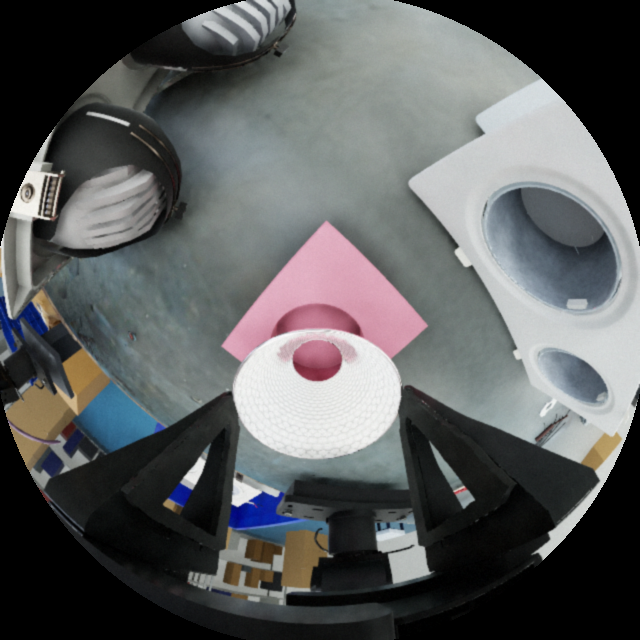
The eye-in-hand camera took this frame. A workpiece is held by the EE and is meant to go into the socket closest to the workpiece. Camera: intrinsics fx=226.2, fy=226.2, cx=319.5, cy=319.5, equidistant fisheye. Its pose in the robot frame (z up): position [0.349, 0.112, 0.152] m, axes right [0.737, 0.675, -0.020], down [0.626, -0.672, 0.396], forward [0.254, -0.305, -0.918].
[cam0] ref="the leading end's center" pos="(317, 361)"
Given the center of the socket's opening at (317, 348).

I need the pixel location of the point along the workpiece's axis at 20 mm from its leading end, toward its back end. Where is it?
(317, 381)
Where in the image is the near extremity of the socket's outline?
(319, 303)
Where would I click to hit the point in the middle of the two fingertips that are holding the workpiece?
(317, 403)
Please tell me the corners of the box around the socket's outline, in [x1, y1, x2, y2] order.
[270, 303, 364, 385]
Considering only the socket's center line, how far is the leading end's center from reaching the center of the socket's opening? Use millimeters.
3 mm
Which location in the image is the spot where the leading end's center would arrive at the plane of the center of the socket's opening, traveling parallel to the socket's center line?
(317, 358)
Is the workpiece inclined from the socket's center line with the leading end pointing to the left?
Yes
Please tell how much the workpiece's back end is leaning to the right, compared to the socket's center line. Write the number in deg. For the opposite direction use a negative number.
2
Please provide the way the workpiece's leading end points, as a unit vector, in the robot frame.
[0.02, -0.07, -1.00]
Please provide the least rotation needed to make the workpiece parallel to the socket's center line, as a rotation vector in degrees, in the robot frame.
[4, 1, 0]
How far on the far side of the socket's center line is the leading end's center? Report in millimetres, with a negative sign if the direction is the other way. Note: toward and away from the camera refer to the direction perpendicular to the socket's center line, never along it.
7
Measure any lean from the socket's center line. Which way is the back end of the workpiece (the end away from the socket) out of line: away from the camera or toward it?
Toward it
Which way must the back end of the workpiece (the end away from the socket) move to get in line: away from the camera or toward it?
Away from the camera
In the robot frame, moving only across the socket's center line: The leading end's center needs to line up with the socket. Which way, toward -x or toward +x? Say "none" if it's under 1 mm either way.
-x
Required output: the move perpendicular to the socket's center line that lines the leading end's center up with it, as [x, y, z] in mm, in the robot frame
[-4.6, 4.8, 0.0]
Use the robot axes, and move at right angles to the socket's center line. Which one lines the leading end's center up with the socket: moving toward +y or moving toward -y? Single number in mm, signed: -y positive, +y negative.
-5
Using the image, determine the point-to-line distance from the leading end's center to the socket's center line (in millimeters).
7
